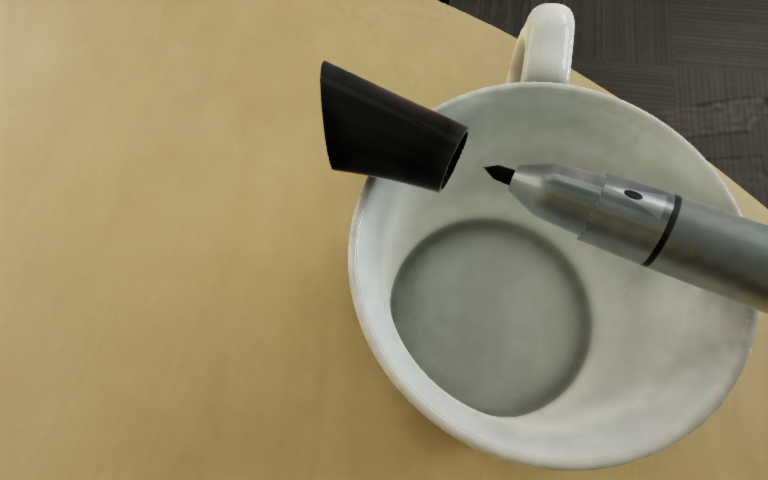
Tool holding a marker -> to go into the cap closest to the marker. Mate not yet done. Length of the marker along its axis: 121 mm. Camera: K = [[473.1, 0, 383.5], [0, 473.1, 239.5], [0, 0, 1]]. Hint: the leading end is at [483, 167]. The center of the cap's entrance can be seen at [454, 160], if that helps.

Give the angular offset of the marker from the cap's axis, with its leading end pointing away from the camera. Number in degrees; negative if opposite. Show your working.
If it were straight, the marker would be seen about 87° from end-on
It's seen about 81° from end-on
Its rear end leans 87 - 81 = 6° closer to the camera, so its leading end points farther from the camera
So: 6

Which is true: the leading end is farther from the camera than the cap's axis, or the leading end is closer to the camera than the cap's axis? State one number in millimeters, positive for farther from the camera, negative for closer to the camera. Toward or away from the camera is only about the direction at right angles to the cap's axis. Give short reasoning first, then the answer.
Leading end at [483, 167], cap at [454, 160]
Gap along the axis ≈ 6.6 mm
Pushed straight in, it lands at [456, 155]
Its miss has a component of 0.6 px closer to the camera
Scale that way ≈ 0.51 px/mm
Offset = 0.6 / 0.51 = 1.2 mm
So: -1.2

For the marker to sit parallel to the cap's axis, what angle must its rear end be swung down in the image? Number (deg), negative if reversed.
4
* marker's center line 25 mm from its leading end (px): [597, 208]
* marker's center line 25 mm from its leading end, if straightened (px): [591, 215]
